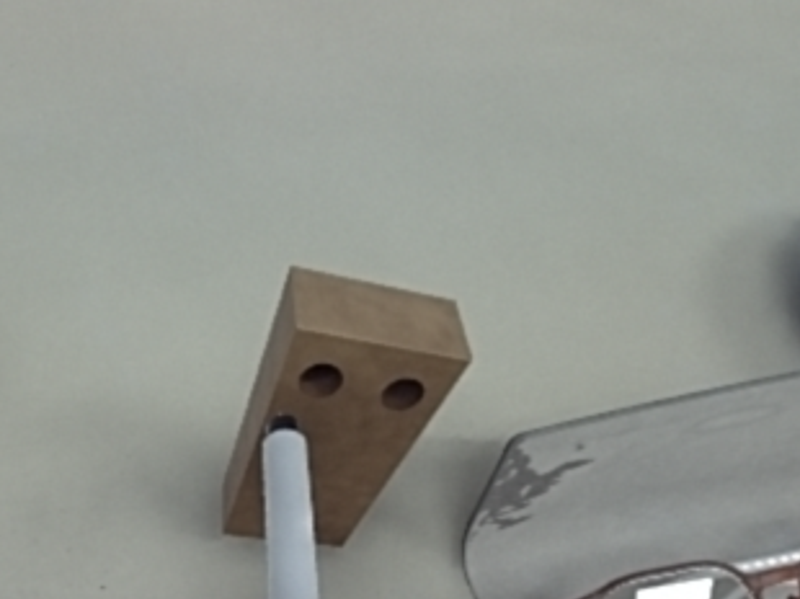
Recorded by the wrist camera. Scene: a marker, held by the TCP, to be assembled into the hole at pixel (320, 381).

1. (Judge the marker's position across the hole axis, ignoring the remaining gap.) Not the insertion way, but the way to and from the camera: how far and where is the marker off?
2 mm too far from the camera

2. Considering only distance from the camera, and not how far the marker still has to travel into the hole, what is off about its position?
It is too far from the camera

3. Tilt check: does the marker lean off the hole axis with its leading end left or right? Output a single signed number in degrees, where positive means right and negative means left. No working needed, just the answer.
1

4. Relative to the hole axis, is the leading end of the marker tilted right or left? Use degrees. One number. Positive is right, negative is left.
1

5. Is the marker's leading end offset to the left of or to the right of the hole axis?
Left
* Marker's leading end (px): [283, 424]
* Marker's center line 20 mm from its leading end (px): [287, 496]
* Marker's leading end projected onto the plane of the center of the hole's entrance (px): [280, 393]
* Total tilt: 1°
